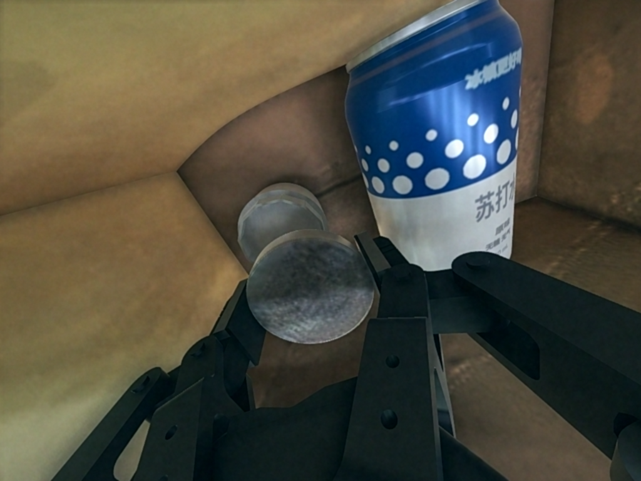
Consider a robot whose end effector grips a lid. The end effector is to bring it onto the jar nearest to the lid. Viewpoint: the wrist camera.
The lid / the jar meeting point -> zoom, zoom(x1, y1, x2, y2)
zoom(180, 160, 440, 420)
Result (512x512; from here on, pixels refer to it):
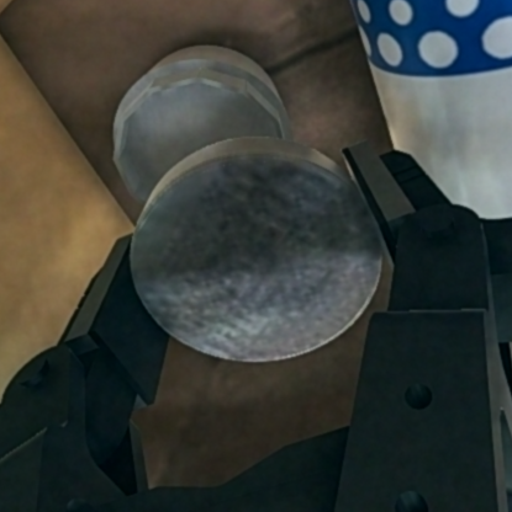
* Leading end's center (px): [257, 241]
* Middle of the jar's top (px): [202, 160]
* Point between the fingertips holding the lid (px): [255, 224]
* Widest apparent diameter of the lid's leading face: 229 px
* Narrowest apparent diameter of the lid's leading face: 194 px
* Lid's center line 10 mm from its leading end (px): [257, 266]
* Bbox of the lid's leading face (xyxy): [142, 134, 371, 329]
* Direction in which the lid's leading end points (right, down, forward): [-0.04, -0.39, 0.92]
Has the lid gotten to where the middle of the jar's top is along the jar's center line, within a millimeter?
No
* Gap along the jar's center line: 26.7 mm
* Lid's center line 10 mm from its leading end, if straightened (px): [258, 270]
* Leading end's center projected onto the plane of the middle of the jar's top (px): [256, 183]
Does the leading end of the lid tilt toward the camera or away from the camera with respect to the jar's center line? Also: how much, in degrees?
7° away
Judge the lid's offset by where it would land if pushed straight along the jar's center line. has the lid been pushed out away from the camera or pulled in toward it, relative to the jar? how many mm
pushed out away from the camera, 6.5 mm
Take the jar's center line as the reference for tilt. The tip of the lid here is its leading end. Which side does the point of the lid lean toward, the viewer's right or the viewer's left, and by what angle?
The viewer's right, 2°
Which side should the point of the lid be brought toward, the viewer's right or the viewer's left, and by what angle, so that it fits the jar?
The viewer's left, 2°
